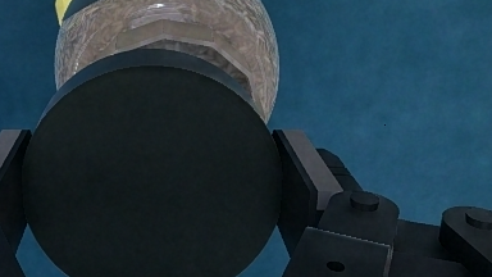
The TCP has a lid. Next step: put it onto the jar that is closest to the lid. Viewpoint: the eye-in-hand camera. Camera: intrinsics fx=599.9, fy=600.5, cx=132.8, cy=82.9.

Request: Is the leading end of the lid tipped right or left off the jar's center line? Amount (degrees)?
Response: 0.3° left
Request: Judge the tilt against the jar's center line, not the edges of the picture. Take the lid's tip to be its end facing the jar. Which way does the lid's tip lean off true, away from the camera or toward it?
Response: Away
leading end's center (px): (151, 160)
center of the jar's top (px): (170, 123)
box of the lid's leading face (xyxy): [35, 47, 268, 261]
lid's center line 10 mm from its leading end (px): (151, 177)
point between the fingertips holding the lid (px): (151, 166)
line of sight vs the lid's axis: 24.8°
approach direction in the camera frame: [0.02, -0.38, 0.93]
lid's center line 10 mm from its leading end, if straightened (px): (151, 180)
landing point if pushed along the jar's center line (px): (150, 126)
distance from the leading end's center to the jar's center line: 6.0 mm
